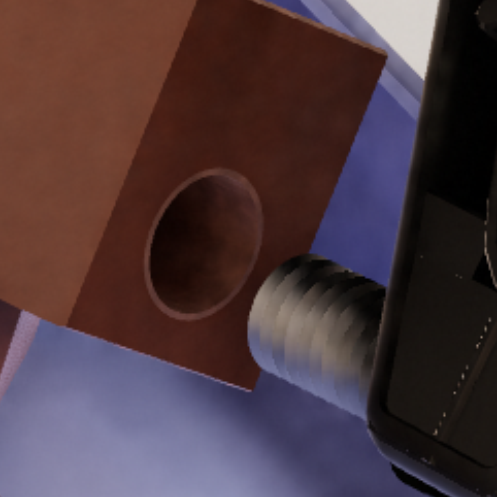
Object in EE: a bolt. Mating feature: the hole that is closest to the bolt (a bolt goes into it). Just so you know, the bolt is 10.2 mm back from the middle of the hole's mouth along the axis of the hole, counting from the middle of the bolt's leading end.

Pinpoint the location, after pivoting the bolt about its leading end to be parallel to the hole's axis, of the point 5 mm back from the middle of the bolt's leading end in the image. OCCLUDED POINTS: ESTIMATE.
(338, 332)
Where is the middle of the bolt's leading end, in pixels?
(288, 310)
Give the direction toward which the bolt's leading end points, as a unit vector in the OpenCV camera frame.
[-0.65, -0.31, 0.69]
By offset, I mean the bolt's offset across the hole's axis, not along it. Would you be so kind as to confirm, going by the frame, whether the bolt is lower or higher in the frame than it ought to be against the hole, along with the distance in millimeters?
Lower, 1.8 mm
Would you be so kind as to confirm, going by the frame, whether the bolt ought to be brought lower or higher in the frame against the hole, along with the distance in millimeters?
Higher, 1.8 mm
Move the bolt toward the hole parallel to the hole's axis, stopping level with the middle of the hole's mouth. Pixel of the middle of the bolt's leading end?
(190, 267)
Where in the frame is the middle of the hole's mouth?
(203, 244)
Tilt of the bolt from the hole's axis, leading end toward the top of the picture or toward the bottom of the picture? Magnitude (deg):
2° up
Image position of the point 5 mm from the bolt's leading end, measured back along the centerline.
(337, 334)
